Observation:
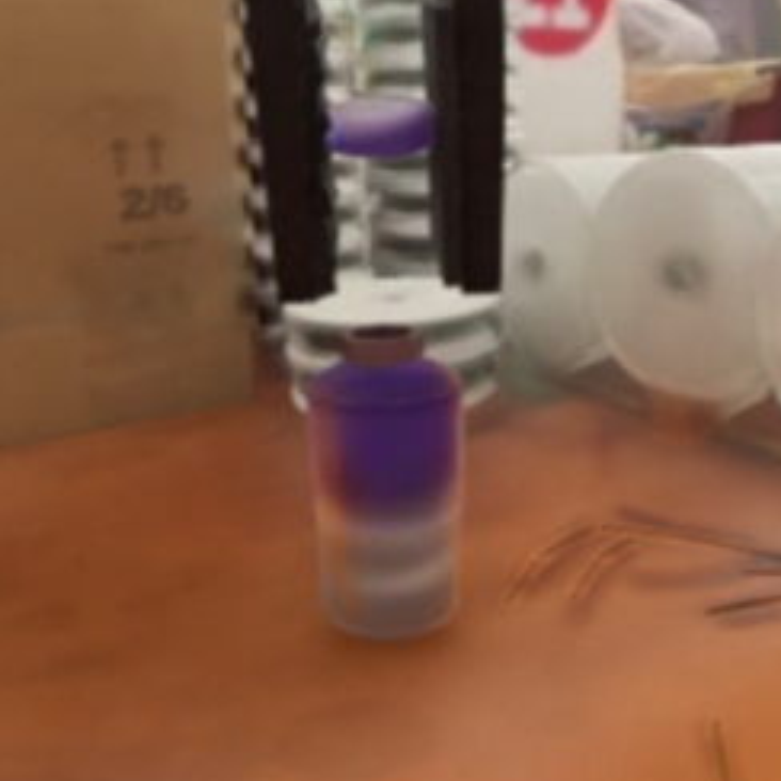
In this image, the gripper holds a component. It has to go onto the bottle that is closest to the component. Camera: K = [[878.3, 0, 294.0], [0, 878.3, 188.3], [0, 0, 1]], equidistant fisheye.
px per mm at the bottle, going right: 6.2
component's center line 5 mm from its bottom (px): (380, 117)
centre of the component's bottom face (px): (381, 146)
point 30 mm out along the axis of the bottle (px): (372, 146)
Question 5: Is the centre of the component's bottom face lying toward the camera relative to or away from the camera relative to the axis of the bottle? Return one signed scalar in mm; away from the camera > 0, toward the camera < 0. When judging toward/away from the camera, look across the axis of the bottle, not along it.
6.3
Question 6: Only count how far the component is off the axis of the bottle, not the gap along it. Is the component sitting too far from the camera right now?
Yes
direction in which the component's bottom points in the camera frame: [0.08, 0.95, 0.30]
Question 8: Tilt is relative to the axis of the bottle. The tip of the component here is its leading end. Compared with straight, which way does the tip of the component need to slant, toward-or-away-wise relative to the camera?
Toward the camera
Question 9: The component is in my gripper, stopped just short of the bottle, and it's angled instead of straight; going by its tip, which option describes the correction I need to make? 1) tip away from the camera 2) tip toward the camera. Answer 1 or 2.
2
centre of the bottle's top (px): (382, 332)
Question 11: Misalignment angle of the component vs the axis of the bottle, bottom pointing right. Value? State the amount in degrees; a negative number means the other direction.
0
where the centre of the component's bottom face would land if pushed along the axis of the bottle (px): (390, 322)
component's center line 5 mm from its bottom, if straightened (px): (380, 116)
